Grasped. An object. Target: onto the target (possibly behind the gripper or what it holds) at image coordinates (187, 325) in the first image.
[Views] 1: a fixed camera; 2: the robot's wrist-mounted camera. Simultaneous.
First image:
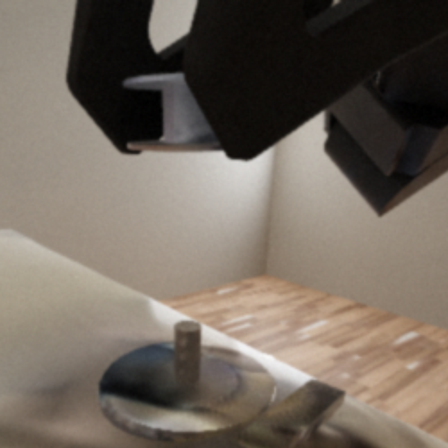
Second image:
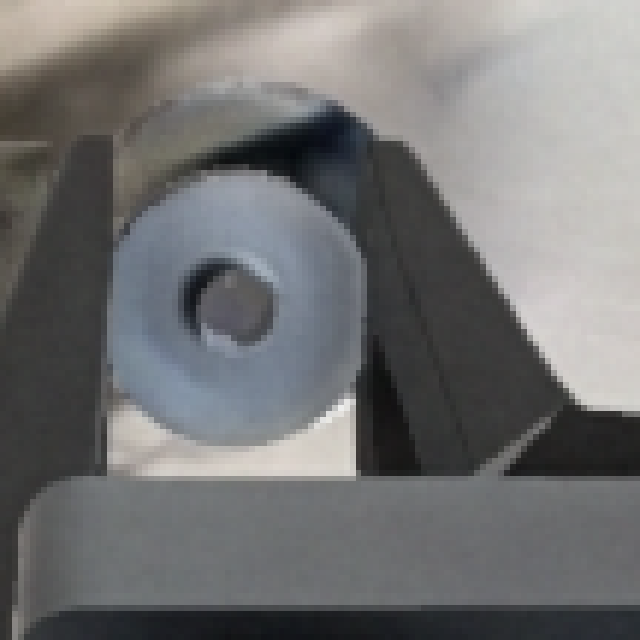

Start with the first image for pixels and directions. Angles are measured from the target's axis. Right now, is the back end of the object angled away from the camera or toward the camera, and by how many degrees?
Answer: Toward the camera, 3.4 degrees
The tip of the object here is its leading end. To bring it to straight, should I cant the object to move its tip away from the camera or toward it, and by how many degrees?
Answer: Tip toward the camera, 3.4°
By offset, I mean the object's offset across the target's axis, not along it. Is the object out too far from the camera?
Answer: No
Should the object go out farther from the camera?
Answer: Yes
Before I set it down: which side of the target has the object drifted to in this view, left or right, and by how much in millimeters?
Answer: Right, 1.1 millimeters
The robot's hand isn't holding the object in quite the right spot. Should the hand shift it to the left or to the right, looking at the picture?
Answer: It should shift it to the left.
